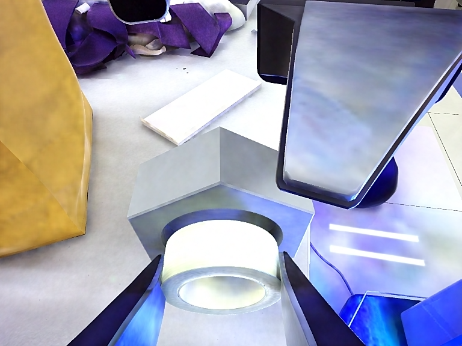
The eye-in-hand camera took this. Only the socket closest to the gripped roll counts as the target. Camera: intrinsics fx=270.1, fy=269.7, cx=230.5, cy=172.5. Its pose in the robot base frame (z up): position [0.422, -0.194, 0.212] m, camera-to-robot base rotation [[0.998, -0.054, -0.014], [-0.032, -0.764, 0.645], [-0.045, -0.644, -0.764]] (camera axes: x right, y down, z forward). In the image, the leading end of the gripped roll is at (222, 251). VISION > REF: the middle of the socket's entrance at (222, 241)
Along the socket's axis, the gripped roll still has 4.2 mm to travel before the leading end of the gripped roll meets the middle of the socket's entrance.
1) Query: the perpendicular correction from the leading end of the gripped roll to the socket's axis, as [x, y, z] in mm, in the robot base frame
[0.3, 0.0, 0.7]

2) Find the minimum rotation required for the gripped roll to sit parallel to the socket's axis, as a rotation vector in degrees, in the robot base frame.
[5, 0, 0]

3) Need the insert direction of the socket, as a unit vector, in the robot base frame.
[0.00, 1.00, 0.00]

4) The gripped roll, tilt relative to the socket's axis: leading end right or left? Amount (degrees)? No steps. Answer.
0°

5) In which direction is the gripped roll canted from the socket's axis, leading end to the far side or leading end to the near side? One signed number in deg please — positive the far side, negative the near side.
5

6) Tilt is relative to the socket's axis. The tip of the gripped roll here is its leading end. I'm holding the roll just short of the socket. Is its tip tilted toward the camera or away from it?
Away from the camera.
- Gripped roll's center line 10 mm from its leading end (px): (222, 274)
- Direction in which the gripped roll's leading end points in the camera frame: [-0.03, -0.70, 0.71]
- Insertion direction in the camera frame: [-0.03, -0.76, 0.64]
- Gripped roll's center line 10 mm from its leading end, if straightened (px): (222, 275)
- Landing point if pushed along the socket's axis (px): (222, 241)
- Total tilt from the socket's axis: 5°
